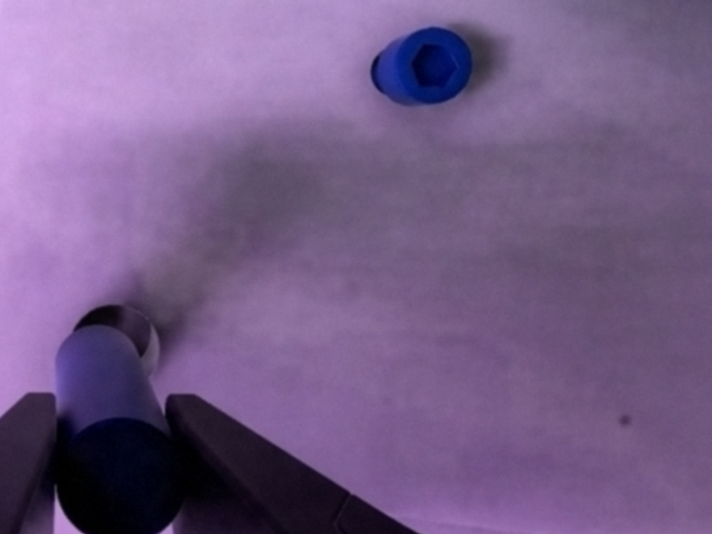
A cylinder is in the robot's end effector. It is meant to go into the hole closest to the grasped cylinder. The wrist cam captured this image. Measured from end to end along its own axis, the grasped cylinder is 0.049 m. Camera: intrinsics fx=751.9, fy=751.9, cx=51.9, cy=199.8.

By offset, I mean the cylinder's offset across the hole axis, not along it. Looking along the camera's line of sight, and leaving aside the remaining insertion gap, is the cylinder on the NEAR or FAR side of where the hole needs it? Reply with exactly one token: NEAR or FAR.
FAR
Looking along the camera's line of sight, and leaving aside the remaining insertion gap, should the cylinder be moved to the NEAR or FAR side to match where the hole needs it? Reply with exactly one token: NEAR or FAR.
NEAR
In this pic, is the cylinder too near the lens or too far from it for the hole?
Too far
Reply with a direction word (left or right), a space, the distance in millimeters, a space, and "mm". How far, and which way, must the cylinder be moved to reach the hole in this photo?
right 3.7 mm
